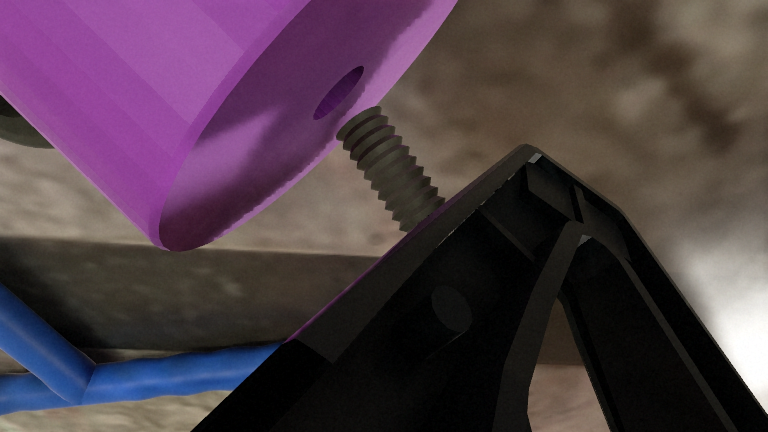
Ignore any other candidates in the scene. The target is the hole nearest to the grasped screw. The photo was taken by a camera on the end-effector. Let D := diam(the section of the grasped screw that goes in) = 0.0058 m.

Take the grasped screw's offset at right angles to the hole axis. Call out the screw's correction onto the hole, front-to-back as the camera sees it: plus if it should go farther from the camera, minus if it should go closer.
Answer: -7 mm
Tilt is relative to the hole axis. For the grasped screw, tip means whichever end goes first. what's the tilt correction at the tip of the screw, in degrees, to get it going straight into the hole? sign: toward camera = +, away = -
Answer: +9°
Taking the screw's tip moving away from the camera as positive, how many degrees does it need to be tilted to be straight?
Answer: -9°
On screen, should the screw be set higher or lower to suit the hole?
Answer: higher
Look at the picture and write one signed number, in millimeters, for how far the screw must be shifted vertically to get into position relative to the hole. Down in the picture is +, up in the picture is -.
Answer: -1 mm
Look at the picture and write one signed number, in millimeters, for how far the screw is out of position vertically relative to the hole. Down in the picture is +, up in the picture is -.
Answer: +1 mm
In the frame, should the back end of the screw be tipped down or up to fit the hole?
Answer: up
